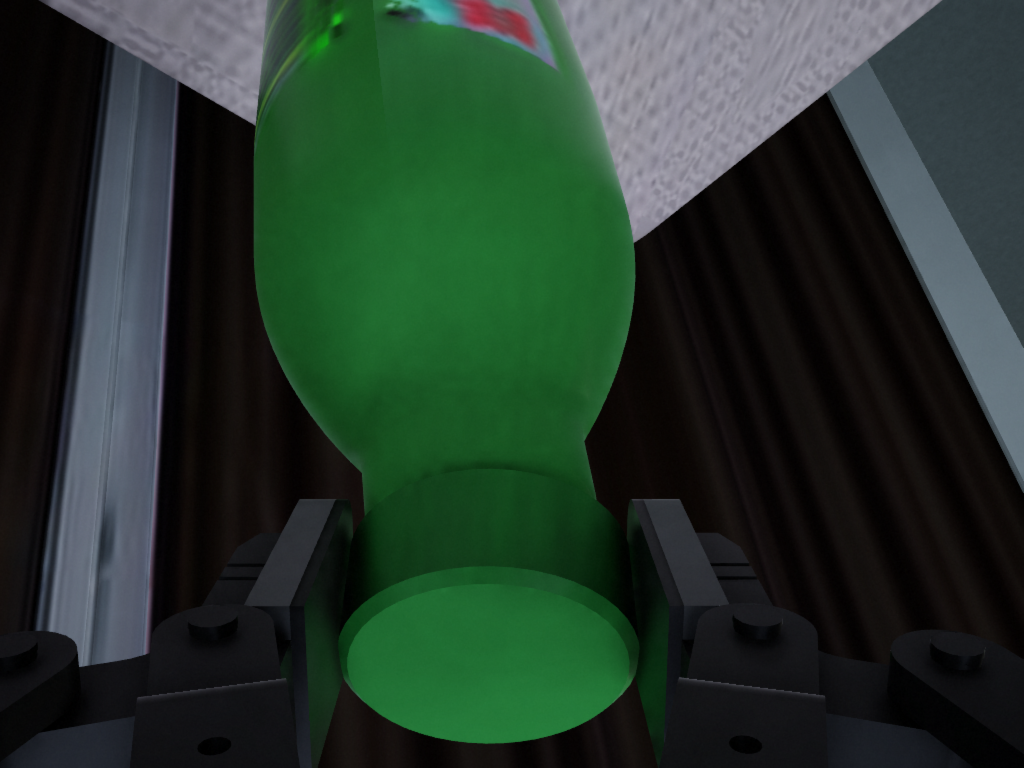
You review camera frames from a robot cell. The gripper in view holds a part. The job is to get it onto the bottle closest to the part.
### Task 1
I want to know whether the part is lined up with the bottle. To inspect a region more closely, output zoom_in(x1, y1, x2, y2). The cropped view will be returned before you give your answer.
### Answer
zoom_in(260, 398, 630, 768)
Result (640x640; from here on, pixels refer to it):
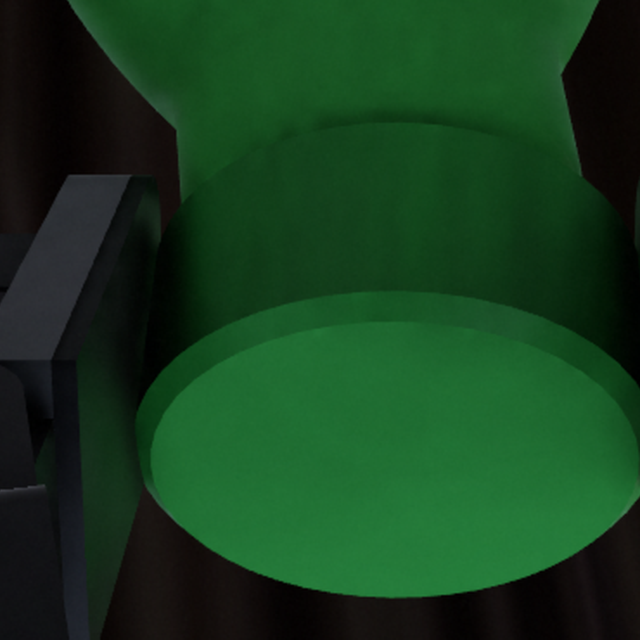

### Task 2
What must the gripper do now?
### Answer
Swing the part's back end 7° right and 10° farther from the camera, pivoting on its leading end. Then slide it straight on.
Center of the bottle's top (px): x=388, y=233
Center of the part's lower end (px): x=397, y=288
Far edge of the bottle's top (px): x=401, y=325
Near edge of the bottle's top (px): x=372, y=125
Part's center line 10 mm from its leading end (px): x=396, y=389
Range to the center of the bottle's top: 16.4 cm
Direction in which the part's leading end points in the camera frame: [0.00, -0.68, 0.74]
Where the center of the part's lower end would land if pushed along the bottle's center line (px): x=390, y=235
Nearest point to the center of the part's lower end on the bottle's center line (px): x=395, y=286
